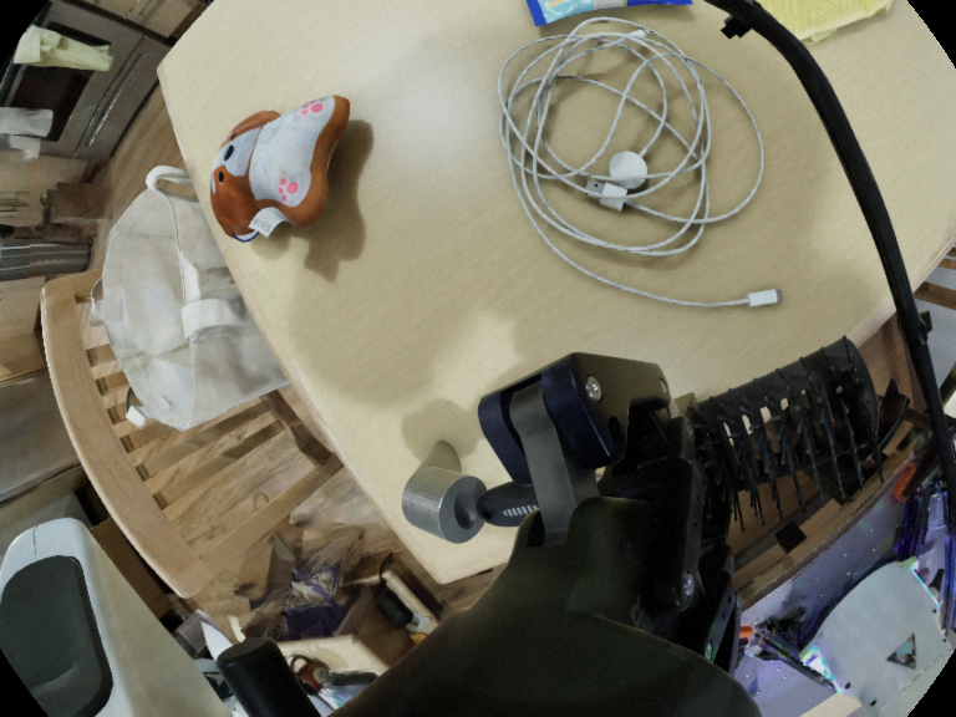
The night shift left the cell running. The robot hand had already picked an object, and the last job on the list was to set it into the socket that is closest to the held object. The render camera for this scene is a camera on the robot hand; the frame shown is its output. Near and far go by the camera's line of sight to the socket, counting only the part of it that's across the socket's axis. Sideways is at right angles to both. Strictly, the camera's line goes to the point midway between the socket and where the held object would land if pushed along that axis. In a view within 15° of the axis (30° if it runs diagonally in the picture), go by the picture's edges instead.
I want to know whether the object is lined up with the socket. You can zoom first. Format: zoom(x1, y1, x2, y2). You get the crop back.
zoom(410, 430, 550, 570)
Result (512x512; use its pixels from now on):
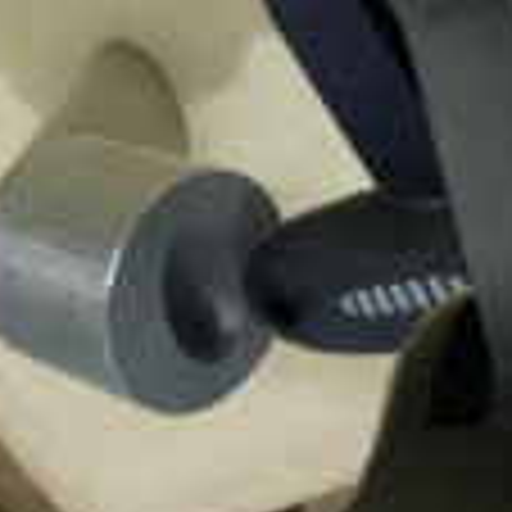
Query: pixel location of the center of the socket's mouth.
(204, 294)
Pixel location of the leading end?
(249, 300)
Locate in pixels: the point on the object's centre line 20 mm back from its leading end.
(332, 284)
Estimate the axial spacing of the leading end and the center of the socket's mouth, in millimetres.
2.1 mm
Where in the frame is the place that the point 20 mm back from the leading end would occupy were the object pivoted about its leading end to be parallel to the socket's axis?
(335, 326)
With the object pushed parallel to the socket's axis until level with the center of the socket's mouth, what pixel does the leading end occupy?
(240, 297)
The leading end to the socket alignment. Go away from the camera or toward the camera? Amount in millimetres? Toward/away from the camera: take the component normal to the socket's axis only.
Toward, 9.3 mm
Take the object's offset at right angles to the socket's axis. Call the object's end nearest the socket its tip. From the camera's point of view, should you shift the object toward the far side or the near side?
The near side
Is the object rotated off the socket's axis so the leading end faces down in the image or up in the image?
Down
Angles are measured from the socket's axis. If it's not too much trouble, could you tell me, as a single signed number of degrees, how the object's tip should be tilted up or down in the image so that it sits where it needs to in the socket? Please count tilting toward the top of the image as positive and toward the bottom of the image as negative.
+19°
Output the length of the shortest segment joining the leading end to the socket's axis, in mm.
9.4 mm
